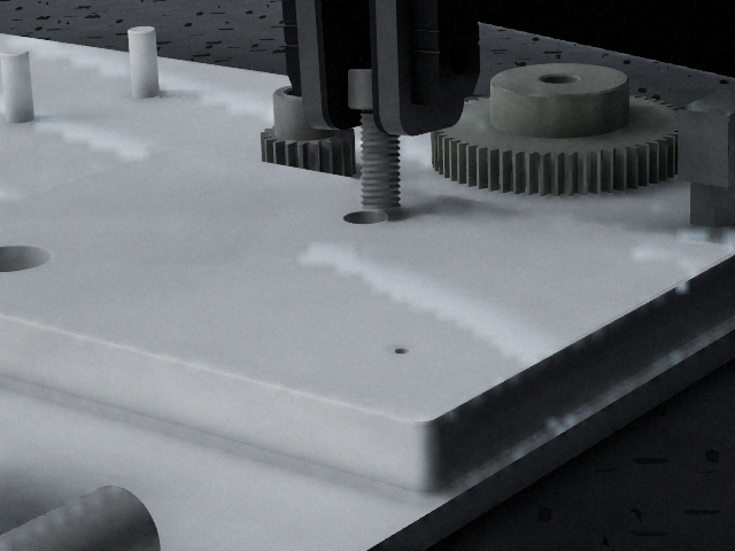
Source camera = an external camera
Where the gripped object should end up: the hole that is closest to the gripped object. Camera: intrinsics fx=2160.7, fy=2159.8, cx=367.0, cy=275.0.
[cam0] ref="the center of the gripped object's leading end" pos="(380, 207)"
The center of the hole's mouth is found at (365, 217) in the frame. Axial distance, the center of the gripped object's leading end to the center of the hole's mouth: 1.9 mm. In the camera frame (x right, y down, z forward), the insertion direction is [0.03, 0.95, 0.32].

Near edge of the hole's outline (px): (365, 223)
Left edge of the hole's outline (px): (343, 217)
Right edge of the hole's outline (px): (387, 216)
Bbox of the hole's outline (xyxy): [343, 210, 387, 223]
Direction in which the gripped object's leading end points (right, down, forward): [0.01, 1.00, 0.10]
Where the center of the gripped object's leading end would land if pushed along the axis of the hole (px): (381, 216)
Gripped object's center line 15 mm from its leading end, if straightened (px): (378, 136)
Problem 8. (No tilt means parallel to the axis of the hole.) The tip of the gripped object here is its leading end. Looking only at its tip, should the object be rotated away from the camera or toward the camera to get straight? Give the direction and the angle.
Away from the camera, 13°
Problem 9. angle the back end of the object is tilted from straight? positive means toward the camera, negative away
-13°
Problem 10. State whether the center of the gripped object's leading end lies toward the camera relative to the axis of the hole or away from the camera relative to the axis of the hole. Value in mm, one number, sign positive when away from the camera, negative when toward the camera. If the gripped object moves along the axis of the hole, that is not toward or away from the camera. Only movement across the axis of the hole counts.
0
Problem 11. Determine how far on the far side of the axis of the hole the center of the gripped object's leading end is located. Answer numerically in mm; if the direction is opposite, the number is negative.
0
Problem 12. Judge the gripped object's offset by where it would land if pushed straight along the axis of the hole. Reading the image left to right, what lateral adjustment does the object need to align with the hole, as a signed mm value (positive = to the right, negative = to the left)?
-3 mm
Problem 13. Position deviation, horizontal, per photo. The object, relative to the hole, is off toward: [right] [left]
Right
